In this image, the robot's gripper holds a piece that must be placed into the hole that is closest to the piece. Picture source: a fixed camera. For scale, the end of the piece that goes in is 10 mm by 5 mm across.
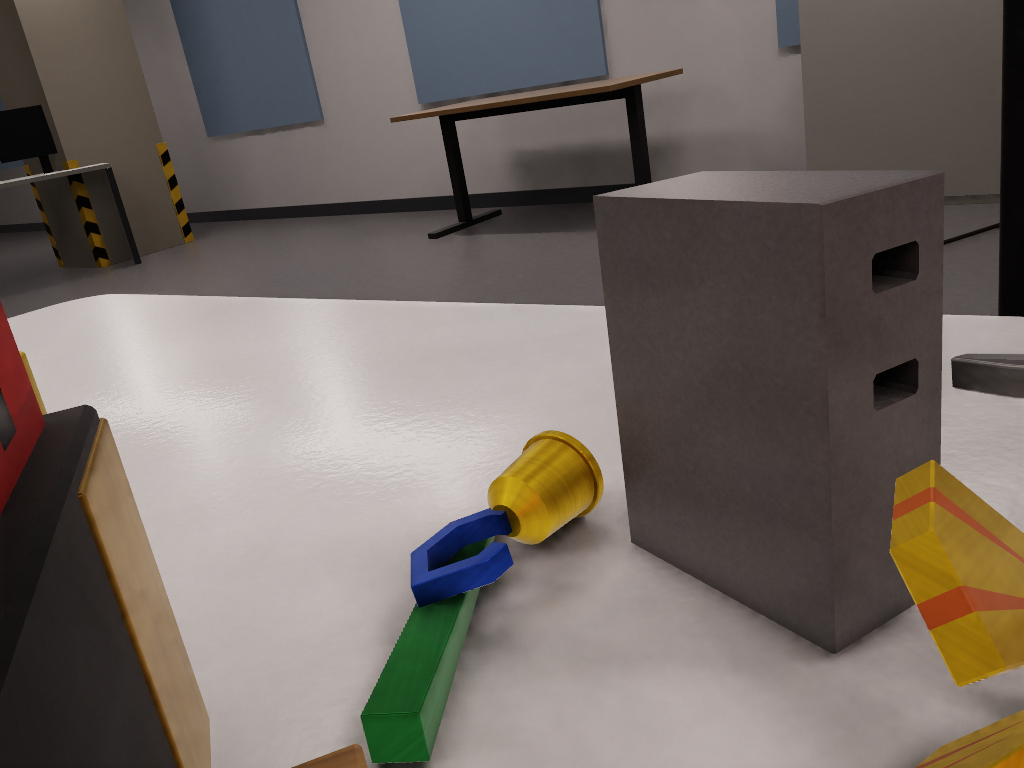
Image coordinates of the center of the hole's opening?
(896, 384)
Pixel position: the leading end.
(957, 370)
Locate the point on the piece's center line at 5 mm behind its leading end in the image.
(987, 372)
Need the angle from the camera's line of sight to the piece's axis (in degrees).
53.3
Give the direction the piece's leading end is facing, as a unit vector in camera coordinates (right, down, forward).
[-0.44, -0.07, 0.89]
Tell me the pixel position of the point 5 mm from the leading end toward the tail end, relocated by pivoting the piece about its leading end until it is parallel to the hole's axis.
(988, 377)
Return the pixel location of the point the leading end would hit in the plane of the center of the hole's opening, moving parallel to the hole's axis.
(909, 361)
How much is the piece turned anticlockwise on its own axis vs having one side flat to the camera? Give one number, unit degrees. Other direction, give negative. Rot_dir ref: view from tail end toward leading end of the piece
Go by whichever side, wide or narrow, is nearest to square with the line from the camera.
12.1
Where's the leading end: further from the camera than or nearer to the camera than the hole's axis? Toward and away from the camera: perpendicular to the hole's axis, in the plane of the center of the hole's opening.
Further
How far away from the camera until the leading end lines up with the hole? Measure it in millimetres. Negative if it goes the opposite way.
-1.9
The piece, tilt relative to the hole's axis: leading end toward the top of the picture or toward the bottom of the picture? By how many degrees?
6.5° down
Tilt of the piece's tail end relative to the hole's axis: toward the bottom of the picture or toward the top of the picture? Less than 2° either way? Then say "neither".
Up
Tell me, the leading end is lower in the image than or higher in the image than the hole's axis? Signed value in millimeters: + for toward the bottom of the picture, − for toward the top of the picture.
-4.1
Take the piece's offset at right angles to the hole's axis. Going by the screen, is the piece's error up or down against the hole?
The error is up on the screen.
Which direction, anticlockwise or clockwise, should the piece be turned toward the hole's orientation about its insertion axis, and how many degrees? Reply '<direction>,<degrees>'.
anticlockwise,5.8
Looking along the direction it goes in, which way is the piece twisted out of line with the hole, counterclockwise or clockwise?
It's twisted 5.8° clockwise out of line.
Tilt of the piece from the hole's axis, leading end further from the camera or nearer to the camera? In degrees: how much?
6.4° further
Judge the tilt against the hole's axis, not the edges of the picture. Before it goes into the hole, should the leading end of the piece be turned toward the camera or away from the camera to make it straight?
toward
